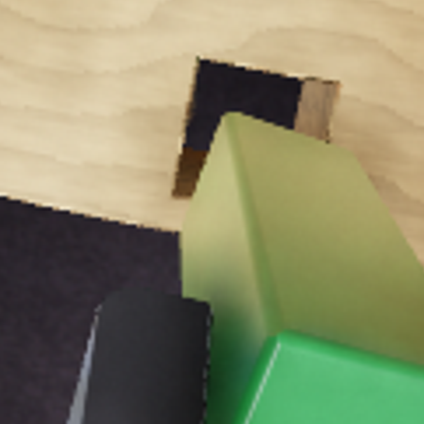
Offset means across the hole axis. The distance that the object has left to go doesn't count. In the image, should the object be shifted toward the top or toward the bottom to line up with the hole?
Toward the top

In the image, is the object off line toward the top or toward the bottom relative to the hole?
Toward the bottom

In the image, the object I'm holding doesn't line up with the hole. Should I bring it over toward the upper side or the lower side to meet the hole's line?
upper

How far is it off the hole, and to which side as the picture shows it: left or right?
1.0 mm to the right

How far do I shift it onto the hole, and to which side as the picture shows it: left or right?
1.0 mm to the left

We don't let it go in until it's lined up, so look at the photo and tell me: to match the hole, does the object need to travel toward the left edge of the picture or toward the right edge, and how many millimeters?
Toward the left edge, 1.0 mm

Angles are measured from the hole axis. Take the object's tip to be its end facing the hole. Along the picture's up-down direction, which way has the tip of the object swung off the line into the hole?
Upward

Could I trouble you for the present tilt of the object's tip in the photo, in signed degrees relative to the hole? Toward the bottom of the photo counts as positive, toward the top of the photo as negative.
-5°

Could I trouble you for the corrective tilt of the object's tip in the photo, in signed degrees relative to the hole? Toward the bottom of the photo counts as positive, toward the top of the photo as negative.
+5°

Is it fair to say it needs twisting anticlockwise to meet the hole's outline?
Yes

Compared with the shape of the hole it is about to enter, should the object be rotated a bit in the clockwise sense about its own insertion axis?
No
